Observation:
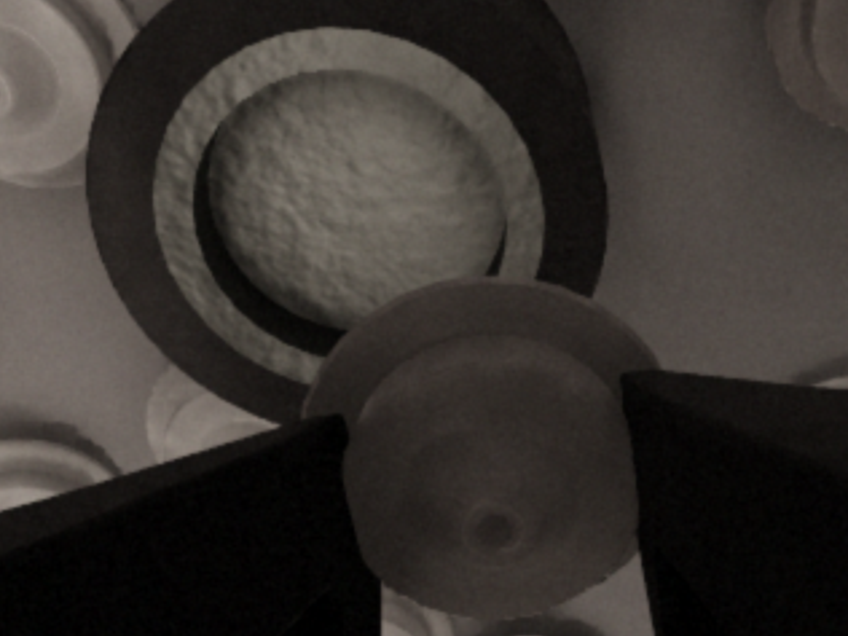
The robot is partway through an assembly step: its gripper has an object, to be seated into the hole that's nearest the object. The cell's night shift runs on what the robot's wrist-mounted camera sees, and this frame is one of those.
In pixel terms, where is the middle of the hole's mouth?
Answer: [351, 226]
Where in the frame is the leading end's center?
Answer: [492, 449]
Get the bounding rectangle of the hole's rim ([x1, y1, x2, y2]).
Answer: [193, 69, 506, 362]
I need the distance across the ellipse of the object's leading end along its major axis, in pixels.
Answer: 379
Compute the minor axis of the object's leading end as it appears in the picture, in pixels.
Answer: 334
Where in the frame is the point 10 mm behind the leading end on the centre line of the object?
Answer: [494, 518]
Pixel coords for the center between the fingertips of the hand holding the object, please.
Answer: [496, 473]
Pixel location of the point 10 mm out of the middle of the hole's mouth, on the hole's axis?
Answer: [339, 267]
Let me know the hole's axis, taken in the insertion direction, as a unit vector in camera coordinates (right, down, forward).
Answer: [-0.05, -0.53, 0.85]
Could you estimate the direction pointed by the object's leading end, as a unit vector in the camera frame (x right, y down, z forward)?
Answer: [-0.07, -0.45, 0.89]
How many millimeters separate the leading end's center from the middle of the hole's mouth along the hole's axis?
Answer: 36.9 mm
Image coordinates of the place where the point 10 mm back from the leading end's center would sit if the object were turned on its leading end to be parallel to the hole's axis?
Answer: [490, 530]
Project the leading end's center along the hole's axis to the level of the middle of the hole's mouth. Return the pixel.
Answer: [496, 251]
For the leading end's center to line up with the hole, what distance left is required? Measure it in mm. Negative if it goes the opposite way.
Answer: 14.8
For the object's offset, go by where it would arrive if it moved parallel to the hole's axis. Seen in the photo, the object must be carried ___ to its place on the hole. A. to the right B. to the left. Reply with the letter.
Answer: B
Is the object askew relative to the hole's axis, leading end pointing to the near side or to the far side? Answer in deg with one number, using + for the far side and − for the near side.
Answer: 5
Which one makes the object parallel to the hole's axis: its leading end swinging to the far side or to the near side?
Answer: Near side
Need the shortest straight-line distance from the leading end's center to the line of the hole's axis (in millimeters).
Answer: 14.8
